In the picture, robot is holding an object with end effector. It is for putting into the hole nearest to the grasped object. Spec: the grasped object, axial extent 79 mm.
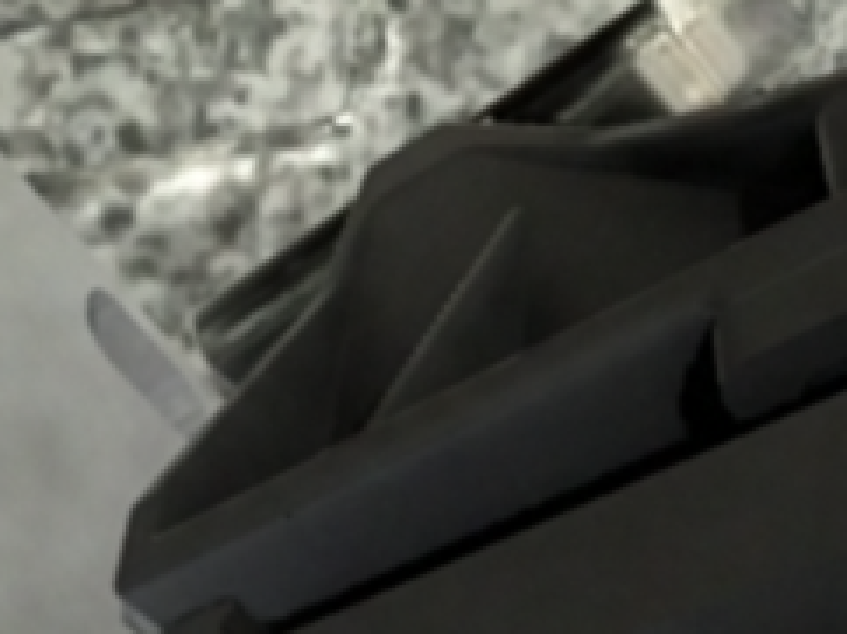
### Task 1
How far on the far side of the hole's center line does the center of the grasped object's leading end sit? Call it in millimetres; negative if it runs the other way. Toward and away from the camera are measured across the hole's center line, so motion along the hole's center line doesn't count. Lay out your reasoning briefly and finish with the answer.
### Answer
Leading end at [250, 379], hole at [151, 371]
Gap along the axis ≈ 13.1 mm
Pushed straight in, it lands at [167, 429]
Its miss has a component of 17.3 px nearer to the camera
Scale that way ≈ 2.69 px/mm
Offset = 17.3 / 2.69 = 6.4 mm
=> -6.4

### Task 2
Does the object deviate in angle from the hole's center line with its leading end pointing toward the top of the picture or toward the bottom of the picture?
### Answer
Down

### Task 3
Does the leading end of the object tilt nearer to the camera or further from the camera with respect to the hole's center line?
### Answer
Further
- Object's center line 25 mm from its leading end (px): [407, 275]
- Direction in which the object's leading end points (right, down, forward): [-0.78, 0.49, 0.38]
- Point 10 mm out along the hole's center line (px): [212, 333]
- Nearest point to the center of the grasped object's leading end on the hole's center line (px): [232, 321]
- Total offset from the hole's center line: 9.9 mm
